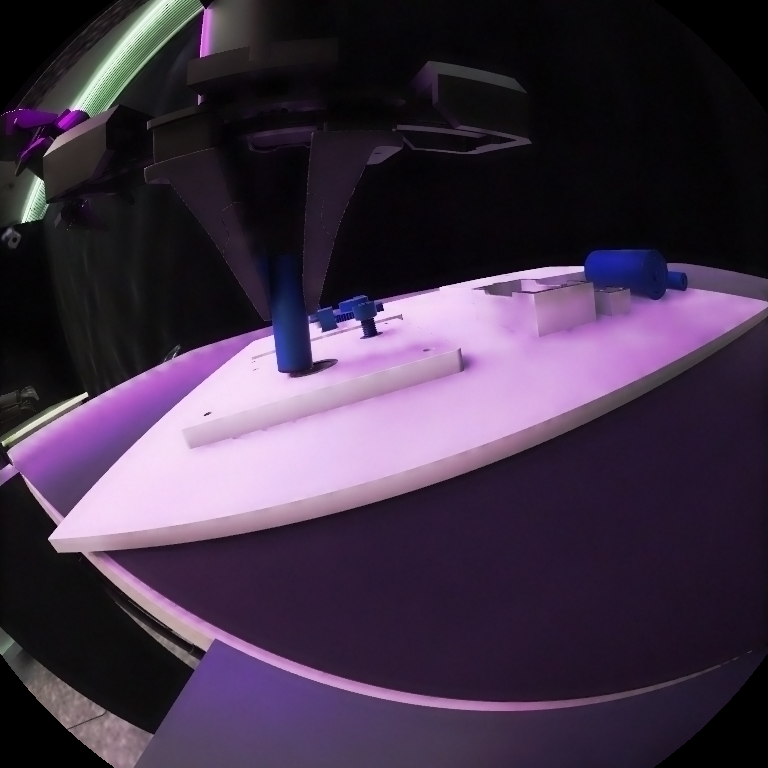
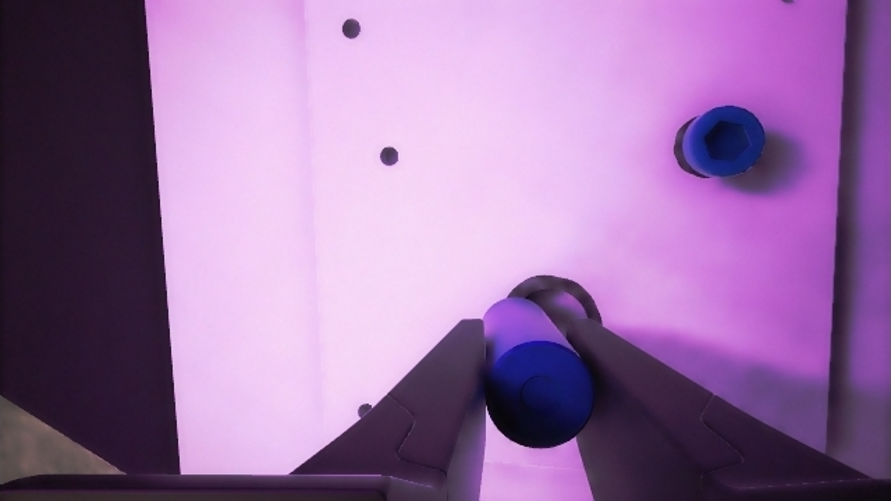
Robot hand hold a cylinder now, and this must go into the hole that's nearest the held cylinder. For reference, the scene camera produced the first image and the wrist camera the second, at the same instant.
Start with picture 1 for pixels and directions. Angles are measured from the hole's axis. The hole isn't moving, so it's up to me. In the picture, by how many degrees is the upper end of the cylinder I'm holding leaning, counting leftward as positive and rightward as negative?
-10.9°
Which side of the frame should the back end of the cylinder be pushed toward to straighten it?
Left
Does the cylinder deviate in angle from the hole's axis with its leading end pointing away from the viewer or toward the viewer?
Toward
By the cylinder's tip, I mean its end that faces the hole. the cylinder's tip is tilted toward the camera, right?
yes
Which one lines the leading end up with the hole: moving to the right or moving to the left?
Right
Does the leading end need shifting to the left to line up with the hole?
No
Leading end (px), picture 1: (295, 369)
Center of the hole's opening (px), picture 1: (313, 367)
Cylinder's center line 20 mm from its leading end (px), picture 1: (290, 323)
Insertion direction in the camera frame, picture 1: [0.23, 0.92, 0.32]
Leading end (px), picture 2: (514, 331)
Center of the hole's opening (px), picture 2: (550, 325)
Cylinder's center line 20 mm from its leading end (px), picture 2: (522, 351)
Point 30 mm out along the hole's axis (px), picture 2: (540, 366)
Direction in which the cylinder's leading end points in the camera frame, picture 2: [0.04, -0.05, 1.00]
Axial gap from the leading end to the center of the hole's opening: 1.7 mm
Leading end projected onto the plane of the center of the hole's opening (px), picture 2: (515, 329)
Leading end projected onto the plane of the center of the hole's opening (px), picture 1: (296, 373)
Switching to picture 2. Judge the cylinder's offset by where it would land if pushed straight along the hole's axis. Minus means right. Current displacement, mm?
7.6 mm
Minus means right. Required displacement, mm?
-7.6 mm
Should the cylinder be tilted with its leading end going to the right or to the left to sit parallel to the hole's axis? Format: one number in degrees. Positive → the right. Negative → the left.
10.4
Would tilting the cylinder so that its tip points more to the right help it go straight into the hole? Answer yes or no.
yes
